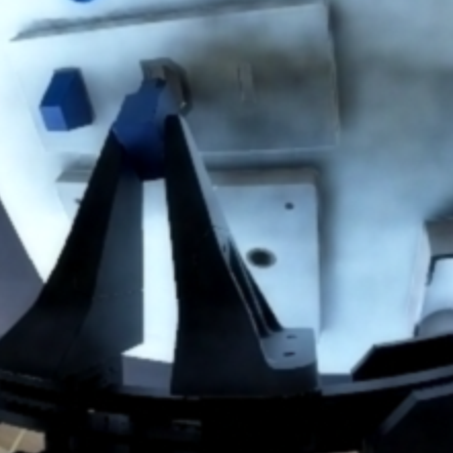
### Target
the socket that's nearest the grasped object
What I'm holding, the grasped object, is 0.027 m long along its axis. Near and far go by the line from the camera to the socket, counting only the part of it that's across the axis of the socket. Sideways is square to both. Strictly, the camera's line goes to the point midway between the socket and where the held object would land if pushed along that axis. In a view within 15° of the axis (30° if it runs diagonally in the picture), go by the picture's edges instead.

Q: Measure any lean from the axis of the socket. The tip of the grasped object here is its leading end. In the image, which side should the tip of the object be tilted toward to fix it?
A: Right
